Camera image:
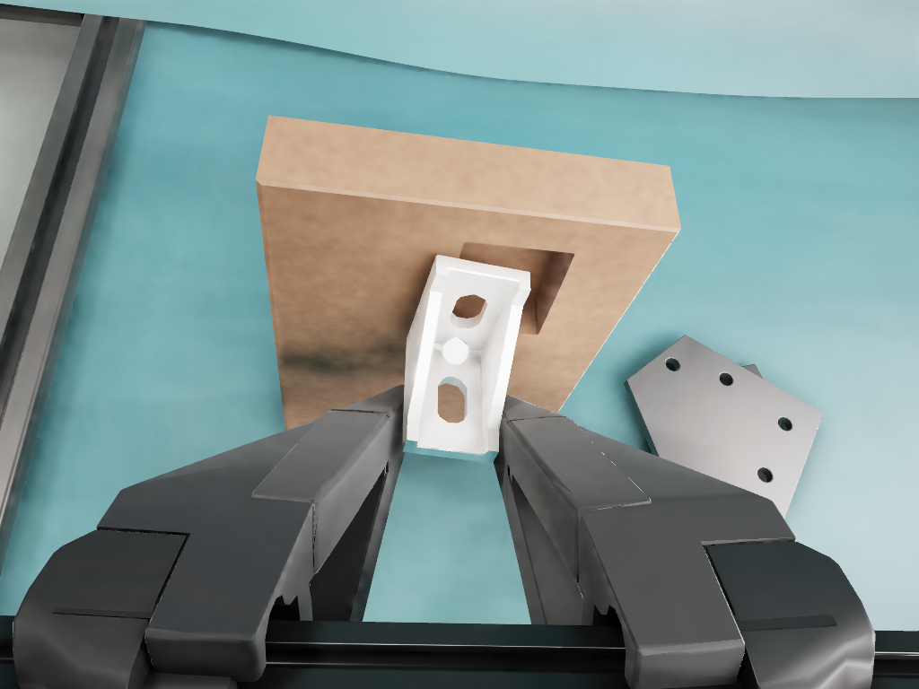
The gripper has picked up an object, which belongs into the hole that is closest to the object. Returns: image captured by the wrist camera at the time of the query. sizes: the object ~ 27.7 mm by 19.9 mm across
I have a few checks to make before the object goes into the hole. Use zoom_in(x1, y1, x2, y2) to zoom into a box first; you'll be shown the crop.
zoom_in(270, 210, 630, 570)
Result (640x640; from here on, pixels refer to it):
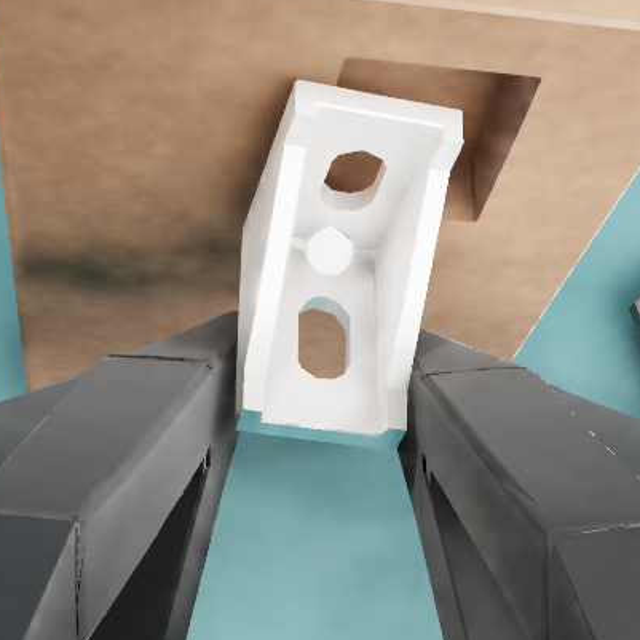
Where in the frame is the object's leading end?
[348, 172]
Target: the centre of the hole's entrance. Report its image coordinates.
[414, 147]
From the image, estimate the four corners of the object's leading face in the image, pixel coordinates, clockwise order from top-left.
[289, 78], [467, 109], [397, 252], [242, 228]
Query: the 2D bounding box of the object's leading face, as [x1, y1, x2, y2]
[242, 78, 467, 252]
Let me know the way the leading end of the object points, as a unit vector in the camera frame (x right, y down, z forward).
[0.01, -0.81, 0.59]
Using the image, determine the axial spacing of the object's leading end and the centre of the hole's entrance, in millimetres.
3
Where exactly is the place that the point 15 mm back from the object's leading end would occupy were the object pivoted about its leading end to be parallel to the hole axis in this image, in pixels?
[347, 286]
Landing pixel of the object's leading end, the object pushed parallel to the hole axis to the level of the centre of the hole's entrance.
[348, 150]
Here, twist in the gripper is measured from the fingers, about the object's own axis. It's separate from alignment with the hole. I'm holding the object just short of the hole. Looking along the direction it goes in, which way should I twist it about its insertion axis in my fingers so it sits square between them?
Counterclockwise
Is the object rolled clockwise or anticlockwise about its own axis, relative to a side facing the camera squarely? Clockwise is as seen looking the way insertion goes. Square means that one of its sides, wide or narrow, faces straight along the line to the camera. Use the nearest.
clockwise
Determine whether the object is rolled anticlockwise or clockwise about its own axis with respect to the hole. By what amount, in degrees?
5 degrees clockwise
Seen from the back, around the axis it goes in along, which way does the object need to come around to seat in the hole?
Counterclockwise
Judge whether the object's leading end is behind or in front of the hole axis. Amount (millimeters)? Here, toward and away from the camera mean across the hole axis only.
1 mm behind
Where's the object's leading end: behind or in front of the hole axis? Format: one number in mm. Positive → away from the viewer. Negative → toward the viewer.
+1
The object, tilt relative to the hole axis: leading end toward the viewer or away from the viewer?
away
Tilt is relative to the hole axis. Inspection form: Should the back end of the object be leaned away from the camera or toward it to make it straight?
The back end should be leaned 6° away from the camera.
